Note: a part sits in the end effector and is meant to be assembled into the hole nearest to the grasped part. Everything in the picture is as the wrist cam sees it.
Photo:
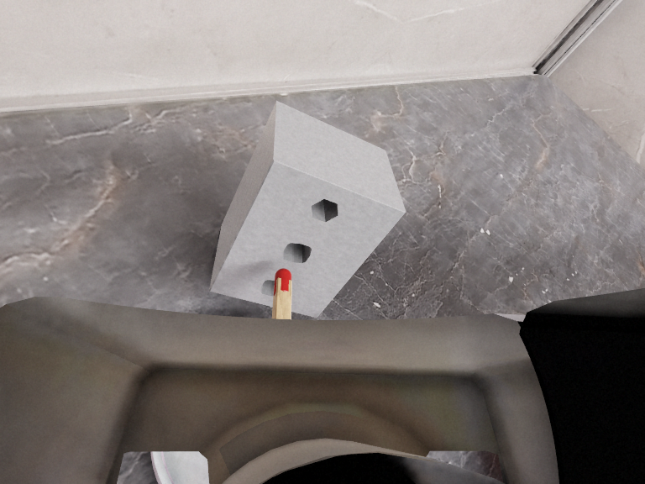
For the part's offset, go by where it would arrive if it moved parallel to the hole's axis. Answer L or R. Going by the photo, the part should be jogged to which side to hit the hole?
R
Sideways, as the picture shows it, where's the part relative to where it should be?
Too far left
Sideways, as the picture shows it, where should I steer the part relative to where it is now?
Further right
